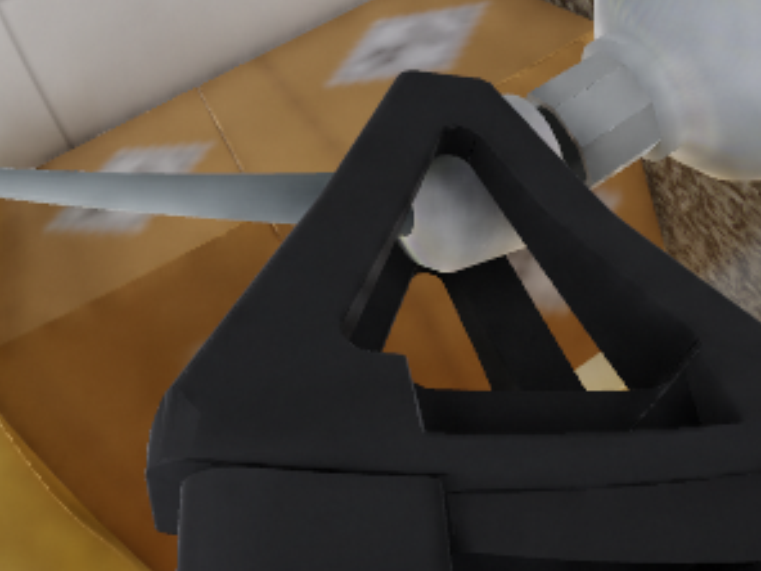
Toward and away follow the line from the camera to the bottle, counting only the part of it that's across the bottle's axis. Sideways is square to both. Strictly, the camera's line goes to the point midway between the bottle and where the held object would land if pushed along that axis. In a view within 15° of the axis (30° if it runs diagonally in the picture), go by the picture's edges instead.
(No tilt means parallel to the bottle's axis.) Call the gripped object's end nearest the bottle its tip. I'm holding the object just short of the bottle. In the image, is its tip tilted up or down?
Down
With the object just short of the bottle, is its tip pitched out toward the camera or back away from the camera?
Back away from the camera
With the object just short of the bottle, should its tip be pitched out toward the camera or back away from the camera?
Out toward the camera
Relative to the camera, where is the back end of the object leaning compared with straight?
Toward the camera
